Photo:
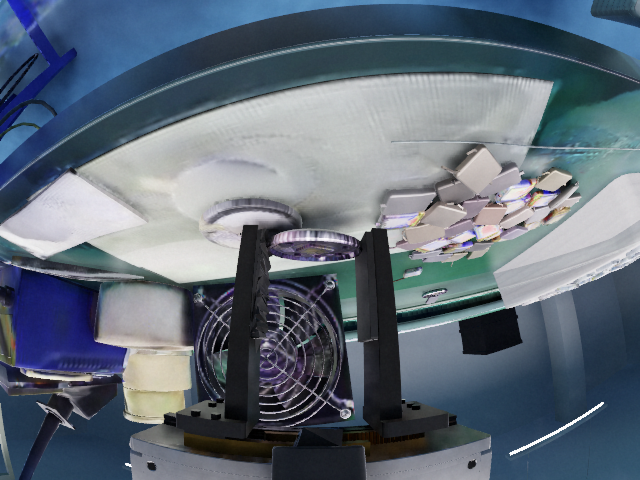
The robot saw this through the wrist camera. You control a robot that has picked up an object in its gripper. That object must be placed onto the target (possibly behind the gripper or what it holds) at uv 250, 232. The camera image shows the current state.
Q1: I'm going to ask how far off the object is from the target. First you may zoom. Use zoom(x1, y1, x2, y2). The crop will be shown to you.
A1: zoom(100, 10, 470, 380)
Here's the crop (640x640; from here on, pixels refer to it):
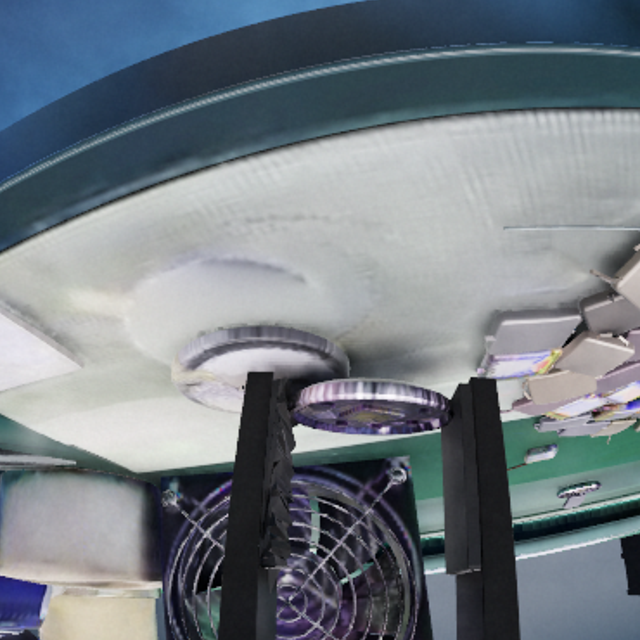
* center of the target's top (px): [260, 384]
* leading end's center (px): [371, 396]
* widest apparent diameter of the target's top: 177 px
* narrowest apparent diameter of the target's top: 77 px
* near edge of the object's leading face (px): [377, 373]
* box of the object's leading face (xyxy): [297, 373, 445, 413]
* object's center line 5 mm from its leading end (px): [370, 414]
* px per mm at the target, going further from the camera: 1.6
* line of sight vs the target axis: 65°
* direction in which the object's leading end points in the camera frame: [0.02, -0.96, 0.26]
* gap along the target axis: 7.6 mm
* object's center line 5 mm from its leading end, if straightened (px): [373, 413]
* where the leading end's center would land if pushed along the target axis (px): [368, 370]
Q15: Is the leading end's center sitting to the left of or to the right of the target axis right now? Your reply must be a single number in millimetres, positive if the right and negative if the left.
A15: +30.0
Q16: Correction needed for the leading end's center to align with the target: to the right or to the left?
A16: left
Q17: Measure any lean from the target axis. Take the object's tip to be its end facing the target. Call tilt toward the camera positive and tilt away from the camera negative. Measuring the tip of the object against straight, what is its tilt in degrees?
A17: +8°
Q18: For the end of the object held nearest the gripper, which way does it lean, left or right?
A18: left
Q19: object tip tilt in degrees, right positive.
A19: 7
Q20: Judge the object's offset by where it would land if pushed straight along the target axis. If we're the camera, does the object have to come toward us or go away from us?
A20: away from us
